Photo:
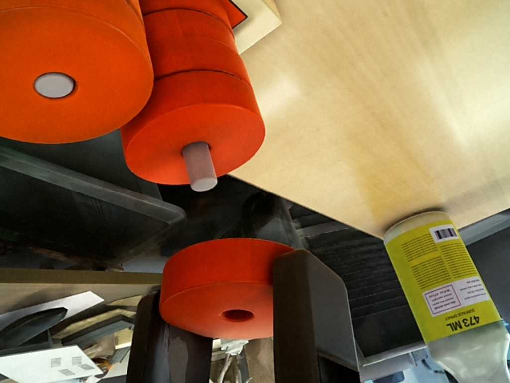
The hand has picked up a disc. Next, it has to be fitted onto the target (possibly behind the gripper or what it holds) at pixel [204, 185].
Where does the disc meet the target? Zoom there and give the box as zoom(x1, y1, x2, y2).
zoom(150, 160, 360, 370)
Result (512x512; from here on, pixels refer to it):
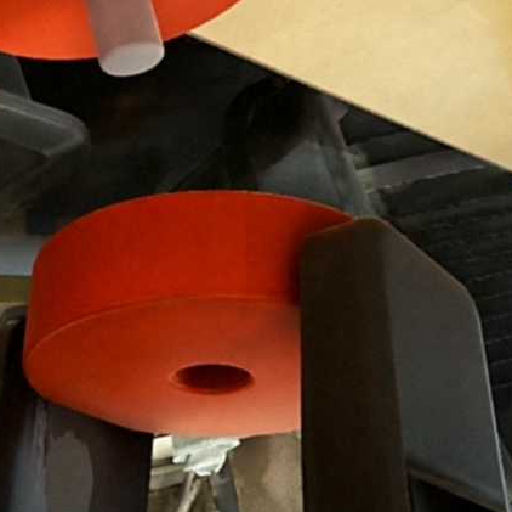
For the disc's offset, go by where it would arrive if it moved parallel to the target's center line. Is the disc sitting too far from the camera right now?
Yes
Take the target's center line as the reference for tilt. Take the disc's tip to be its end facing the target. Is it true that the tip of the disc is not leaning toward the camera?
Yes
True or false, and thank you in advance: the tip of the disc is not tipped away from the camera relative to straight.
False
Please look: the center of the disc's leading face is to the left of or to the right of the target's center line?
Right
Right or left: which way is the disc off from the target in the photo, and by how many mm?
Right, 2.9 mm
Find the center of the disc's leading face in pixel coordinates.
(218, 278)
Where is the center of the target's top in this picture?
(132, 61)
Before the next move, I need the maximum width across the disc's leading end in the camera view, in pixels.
368
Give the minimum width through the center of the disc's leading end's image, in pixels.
161
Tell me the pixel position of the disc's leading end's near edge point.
(207, 187)
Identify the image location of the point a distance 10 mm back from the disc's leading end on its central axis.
(218, 375)
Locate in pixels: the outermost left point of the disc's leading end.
(37, 286)
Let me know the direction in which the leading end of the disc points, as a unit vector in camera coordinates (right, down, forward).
[-0.01, -0.82, 0.58]
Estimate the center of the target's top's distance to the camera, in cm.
11.4 cm
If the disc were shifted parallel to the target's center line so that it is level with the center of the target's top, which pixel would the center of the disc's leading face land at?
(166, 83)
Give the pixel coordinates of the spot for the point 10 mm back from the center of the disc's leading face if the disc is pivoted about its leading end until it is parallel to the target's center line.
(244, 376)
